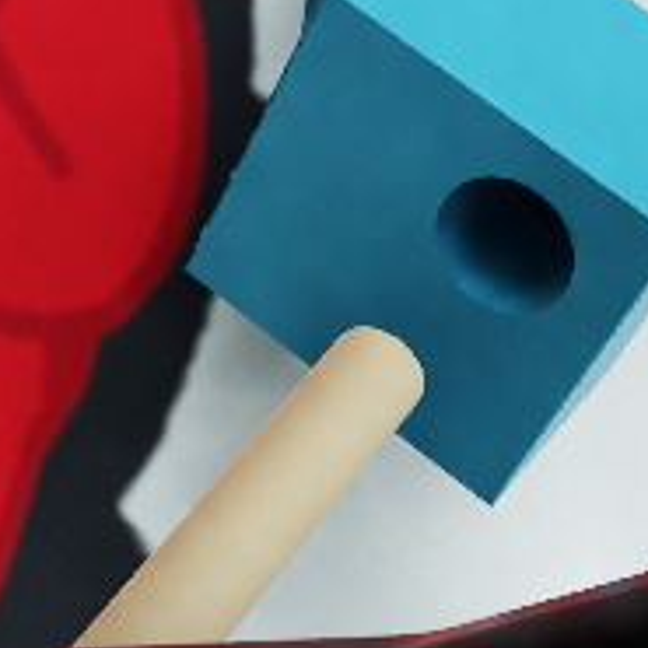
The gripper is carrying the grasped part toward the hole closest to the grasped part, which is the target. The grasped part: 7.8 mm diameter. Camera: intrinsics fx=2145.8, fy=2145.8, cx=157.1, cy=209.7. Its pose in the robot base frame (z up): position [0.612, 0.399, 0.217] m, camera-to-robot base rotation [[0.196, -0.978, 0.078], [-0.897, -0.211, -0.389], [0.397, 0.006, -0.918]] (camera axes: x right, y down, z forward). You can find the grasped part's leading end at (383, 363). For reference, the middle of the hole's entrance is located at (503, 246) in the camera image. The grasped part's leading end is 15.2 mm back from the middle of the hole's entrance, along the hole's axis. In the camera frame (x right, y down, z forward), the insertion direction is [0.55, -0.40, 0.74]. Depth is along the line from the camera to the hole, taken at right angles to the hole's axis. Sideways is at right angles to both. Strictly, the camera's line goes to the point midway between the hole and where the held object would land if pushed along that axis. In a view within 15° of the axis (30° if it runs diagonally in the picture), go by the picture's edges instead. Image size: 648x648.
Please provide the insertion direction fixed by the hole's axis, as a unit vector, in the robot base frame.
[0.56, -0.69, -0.46]
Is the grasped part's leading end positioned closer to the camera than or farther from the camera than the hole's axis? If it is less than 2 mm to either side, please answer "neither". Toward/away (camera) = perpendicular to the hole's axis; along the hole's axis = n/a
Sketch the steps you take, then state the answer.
Leading end at (383, 363), hole at (503, 246)
Gap along the axis ≈ 15.2 mm
Pushed straight in, it lands at (469, 280)
Its miss has a component of 48.4 px farther from the camera
Scale that way ≈ 9.78 px/mm
Offset = 48.4 / 9.78 = 4.9 mm
=> farther
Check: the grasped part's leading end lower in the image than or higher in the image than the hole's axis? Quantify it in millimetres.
lower, 0.1 mm
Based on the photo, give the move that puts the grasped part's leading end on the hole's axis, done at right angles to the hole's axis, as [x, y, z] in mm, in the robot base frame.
[3.0, -0.2, 3.9]
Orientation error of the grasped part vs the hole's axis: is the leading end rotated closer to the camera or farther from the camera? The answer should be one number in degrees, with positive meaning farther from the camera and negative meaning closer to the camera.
-11
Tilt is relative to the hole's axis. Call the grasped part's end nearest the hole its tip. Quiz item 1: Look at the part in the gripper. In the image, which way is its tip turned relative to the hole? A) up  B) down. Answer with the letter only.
A
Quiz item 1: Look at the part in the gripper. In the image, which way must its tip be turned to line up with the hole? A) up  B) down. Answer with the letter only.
B
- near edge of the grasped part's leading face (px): (407, 341)
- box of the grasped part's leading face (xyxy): [340, 322, 428, 402]
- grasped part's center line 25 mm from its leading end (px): (206, 575)
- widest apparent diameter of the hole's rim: 153 px
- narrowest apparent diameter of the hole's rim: 123 px
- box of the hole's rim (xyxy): [435, 176, 574, 314]
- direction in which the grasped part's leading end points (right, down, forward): [0.56, -0.56, 0.61]
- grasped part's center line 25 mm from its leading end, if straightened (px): (214, 526)
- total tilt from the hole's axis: 12°
